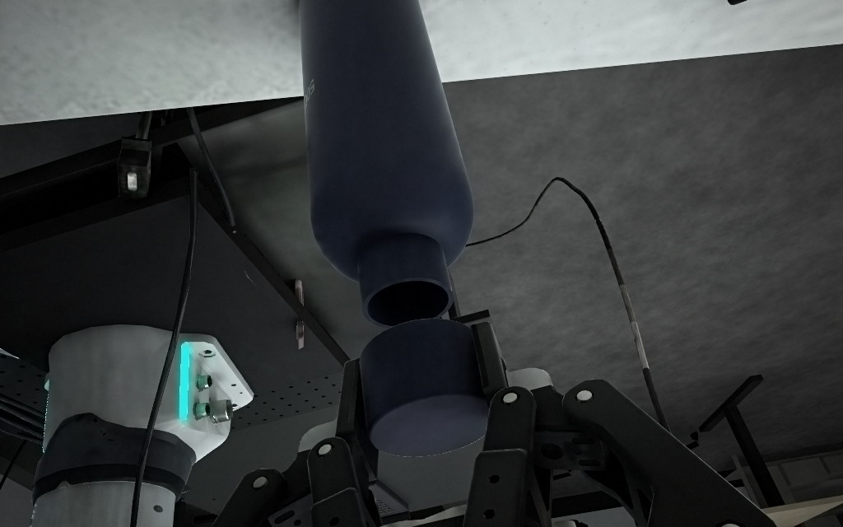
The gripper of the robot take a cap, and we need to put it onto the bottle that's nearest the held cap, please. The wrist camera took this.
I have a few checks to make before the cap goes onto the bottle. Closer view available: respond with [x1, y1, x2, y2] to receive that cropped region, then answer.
[260, 110, 630, 480]
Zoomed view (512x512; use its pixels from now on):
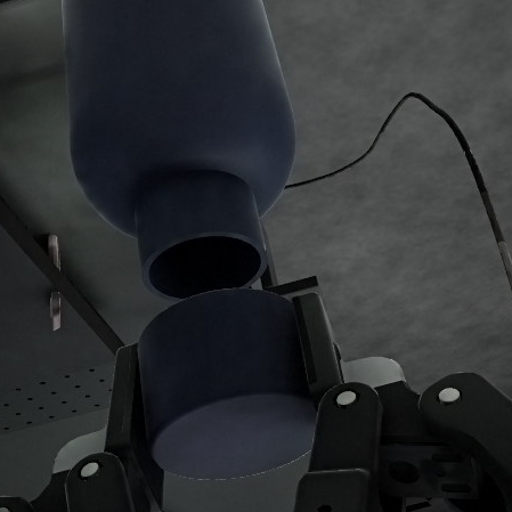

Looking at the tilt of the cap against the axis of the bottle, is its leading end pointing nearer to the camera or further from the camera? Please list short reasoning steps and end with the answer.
If it were straight, the cap would be seen about 62° from end-on
It's seen about 58° from end-on
Its rear end leans 62 - 58 = 4° nearer to the camera, so its leading end points further from the camera
Answer: Further

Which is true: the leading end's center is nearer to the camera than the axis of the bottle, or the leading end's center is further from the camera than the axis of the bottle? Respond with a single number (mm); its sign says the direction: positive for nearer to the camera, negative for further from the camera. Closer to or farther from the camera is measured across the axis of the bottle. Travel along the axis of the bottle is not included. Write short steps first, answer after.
Leading end at (221, 337), bottle at (205, 269)
Gap along the axis ≈ 29.7 mm
Pushed straight on, it lands at (205, 240)
Its miss has a component of 28.7 px nearer to the camera
Scale that way ≈ 1.98 px/mm
Offset = 28.7 / 1.98 = 14.5 mm
Answer: 14.5

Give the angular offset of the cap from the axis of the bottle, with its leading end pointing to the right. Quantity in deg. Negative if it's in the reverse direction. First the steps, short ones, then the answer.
Leading end at (221, 337)
20 mm back along its center line: (235, 408)
If it were straight, that would be at (234, 412)
The difference has a component of 1.1 px to the right
At about 4.26 px/mm, that's 1.1 / 4.26 = 0.3 mm
Its rear end leans asin(0.3 / 20) = 1° that way, so its leading end points to the left
Answer: -1

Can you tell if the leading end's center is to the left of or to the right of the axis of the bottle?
Right

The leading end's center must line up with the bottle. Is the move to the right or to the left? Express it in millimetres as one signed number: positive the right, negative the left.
-1.4

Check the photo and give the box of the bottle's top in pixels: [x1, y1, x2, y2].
[141, 231, 267, 302]

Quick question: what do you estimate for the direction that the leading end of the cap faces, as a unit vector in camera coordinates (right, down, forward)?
[-0.16, -0.74, 0.65]

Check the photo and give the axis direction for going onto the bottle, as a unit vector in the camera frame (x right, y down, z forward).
[-0.15, -0.79, 0.59]
